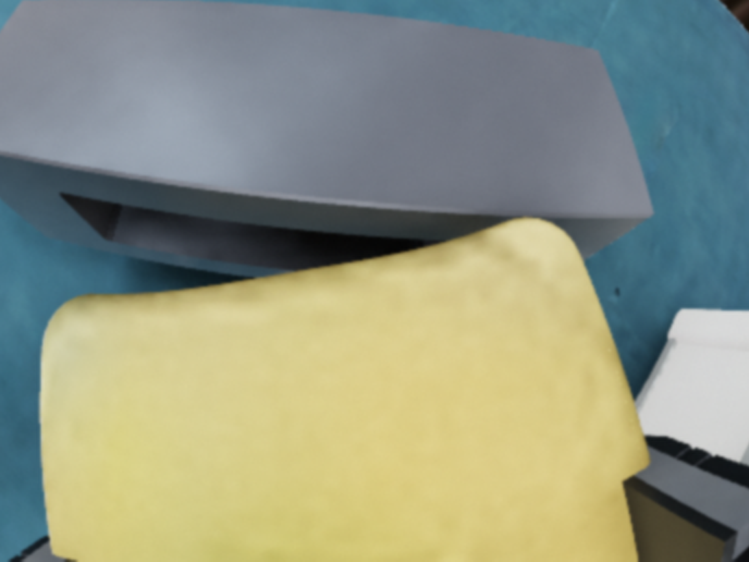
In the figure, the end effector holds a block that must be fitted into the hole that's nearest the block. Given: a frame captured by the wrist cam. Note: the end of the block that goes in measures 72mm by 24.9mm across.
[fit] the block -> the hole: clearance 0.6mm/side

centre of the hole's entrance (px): (250, 247)
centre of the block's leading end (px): (301, 293)
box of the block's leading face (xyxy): [59, 204, 536, 333]
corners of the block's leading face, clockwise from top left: (59, 292), (536, 204), (492, 269), (139, 333)
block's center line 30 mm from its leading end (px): (338, 497)
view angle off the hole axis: 73°
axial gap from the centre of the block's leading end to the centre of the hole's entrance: 11.5 mm
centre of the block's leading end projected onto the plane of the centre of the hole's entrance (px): (309, 221)
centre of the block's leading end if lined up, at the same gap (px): (241, 305)
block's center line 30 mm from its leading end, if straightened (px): (279, 495)
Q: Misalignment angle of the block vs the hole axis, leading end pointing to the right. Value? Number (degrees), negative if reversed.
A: -14
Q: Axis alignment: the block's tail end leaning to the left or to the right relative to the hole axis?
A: right
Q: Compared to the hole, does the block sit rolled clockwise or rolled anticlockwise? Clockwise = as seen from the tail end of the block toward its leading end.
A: anticlockwise
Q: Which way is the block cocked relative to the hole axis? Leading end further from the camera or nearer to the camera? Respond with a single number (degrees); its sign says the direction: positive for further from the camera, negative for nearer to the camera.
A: 7
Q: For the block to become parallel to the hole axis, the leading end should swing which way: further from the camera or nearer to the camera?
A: nearer
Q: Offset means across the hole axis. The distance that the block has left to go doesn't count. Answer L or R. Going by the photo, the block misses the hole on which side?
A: R
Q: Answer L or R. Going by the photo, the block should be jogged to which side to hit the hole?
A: L
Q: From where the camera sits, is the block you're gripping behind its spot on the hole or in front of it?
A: In front
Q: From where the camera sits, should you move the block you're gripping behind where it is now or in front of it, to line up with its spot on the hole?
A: Behind
